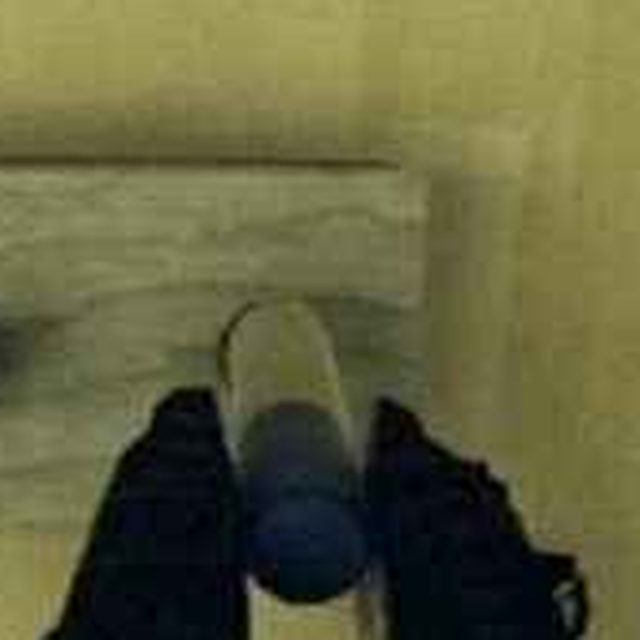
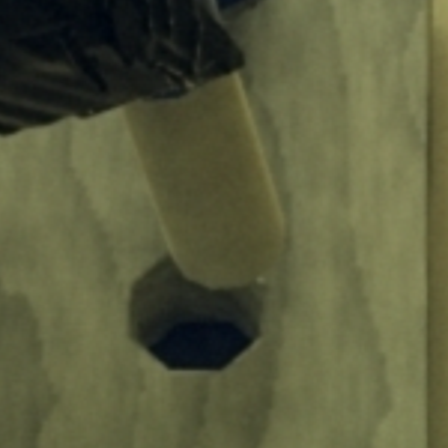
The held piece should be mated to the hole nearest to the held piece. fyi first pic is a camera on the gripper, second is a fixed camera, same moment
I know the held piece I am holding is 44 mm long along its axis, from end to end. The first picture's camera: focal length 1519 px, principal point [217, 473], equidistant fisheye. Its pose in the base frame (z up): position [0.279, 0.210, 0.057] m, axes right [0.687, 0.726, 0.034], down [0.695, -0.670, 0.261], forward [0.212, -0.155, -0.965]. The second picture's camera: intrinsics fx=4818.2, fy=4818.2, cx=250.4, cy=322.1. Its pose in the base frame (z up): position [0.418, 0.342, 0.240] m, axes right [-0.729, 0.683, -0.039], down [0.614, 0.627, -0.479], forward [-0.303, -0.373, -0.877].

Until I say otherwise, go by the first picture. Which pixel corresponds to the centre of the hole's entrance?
[271, 355]
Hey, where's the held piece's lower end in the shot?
[278, 346]
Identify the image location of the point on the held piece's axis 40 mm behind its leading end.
[305, 527]
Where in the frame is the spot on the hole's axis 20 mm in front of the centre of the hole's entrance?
[287, 398]
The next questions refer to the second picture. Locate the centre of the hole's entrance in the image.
[197, 310]
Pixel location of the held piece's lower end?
[228, 240]
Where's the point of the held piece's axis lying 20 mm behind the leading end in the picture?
[181, 100]
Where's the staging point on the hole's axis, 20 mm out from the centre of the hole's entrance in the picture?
[184, 181]
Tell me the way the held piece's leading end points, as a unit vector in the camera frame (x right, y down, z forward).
[0.17, 0.50, 0.85]
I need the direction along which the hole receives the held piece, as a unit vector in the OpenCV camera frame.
[0.04, 0.48, 0.88]
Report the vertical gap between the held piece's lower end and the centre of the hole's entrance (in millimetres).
11 mm
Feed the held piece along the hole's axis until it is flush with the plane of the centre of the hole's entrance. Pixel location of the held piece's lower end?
[234, 308]
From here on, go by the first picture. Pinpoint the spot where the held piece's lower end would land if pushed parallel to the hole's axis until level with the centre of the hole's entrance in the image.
[270, 326]
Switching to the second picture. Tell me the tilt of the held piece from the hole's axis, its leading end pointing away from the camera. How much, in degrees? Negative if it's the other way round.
-2
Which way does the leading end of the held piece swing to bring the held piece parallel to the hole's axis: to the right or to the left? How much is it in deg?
left, 7°
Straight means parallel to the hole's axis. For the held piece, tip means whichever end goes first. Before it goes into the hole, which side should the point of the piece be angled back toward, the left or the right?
It should be angled back toward the left.
